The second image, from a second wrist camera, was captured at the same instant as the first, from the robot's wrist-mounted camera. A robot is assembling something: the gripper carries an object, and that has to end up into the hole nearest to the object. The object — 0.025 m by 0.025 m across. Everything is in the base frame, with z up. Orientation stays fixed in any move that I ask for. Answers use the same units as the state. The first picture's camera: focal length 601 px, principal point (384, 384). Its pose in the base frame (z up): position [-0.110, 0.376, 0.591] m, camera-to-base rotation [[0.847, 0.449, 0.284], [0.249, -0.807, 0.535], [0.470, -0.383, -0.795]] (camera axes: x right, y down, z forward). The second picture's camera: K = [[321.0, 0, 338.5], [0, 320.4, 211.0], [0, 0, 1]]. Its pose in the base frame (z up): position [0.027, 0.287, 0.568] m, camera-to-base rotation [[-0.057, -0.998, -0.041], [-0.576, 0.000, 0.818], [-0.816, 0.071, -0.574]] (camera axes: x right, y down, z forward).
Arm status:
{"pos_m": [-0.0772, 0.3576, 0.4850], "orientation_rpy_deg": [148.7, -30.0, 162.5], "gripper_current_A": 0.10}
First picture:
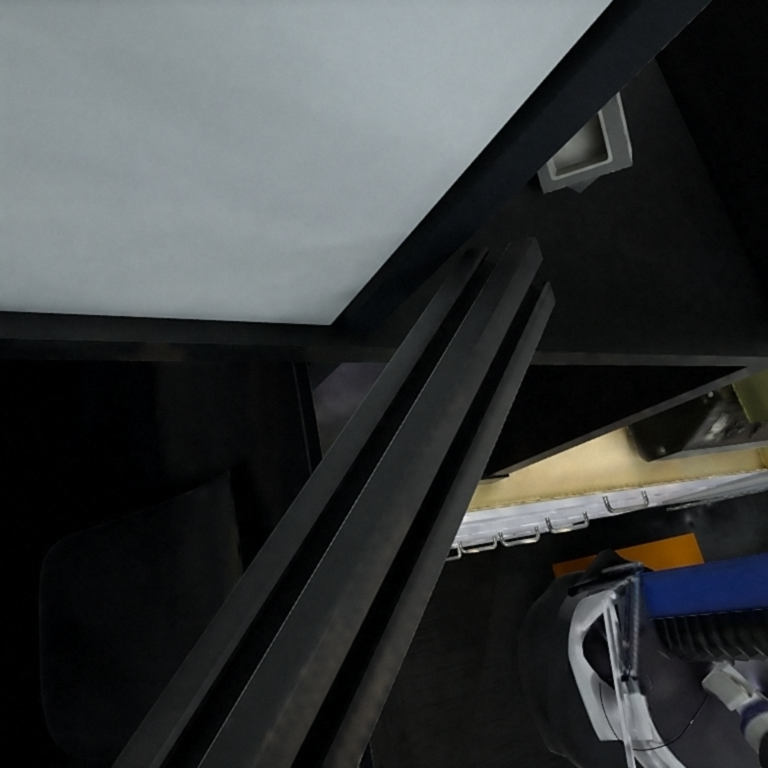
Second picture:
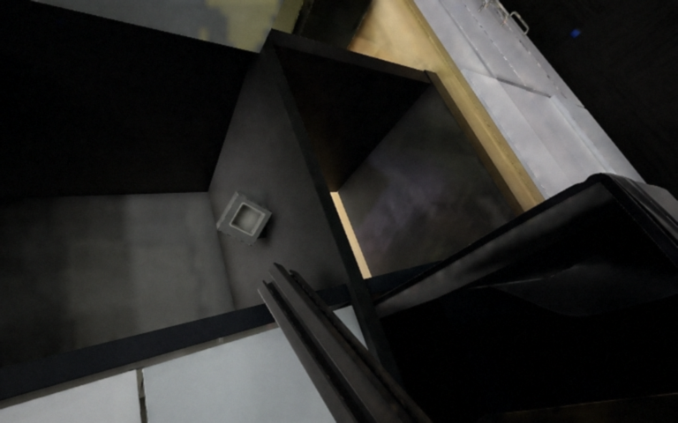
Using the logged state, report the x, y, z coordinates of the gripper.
[-0.0772, 0.3576, 0.4850]
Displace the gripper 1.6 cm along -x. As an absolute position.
[-0.0932, 0.3576, 0.4850]
